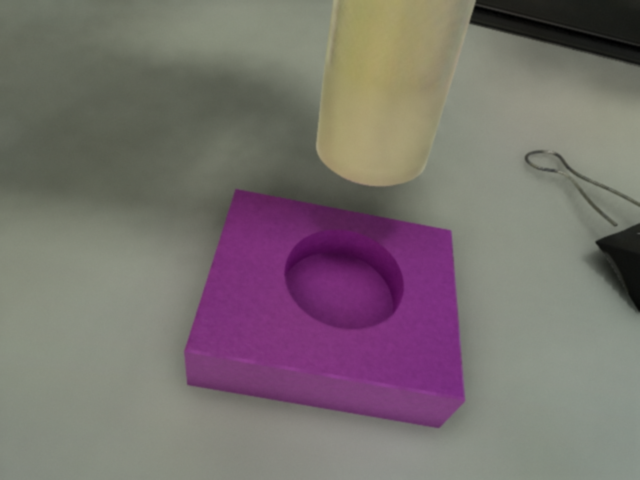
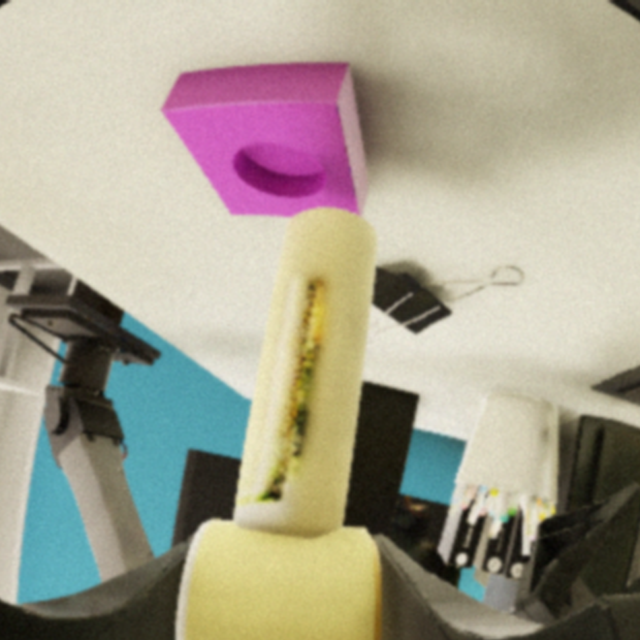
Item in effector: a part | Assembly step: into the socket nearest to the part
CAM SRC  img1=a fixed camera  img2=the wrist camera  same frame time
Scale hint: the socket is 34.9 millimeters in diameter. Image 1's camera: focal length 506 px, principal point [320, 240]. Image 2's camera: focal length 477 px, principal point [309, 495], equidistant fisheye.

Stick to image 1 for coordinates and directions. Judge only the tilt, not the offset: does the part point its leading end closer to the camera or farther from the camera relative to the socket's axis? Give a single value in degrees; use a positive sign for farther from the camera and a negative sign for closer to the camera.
-7

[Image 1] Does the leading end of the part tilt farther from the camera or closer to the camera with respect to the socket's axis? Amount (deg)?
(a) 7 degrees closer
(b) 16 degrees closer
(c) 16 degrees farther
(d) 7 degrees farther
a

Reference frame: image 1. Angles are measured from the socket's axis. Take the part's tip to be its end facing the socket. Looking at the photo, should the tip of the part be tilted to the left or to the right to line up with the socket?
To the left.

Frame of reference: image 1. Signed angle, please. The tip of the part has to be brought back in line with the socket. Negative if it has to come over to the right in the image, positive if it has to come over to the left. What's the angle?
5°

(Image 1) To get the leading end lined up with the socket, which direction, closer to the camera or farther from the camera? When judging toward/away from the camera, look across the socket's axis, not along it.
Closer

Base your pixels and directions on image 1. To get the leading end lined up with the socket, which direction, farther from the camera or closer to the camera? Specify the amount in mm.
Closer, 23.6 mm
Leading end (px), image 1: [369, 159]
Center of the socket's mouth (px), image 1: [344, 275]
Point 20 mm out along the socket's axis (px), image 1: [360, 230]
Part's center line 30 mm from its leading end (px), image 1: [391, 55]
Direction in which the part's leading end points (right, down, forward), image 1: [-0.11, 0.73, 0.67]
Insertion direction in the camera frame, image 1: [-0.16, 0.63, 0.76]
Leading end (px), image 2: [330, 230]
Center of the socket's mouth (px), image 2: [279, 171]
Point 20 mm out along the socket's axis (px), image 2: [265, 214]
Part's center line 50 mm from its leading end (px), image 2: [316, 367]
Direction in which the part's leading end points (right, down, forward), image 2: [0.10, -0.99, 0.05]
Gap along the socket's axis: 24.1 mm
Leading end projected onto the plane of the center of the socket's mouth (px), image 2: [344, 175]
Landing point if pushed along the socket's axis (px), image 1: [352, 216]

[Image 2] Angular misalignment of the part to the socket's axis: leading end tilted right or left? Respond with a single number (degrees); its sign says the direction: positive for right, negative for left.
-6

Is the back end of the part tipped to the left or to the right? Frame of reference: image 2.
right

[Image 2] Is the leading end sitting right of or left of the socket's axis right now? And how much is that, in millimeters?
Right, 22.6 mm

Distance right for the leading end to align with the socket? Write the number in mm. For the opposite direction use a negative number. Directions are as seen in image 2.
-22.6

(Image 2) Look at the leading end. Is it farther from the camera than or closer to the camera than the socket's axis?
Closer

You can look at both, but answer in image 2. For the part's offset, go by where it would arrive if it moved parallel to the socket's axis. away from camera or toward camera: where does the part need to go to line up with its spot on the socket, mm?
away from camera, 7.6 mm
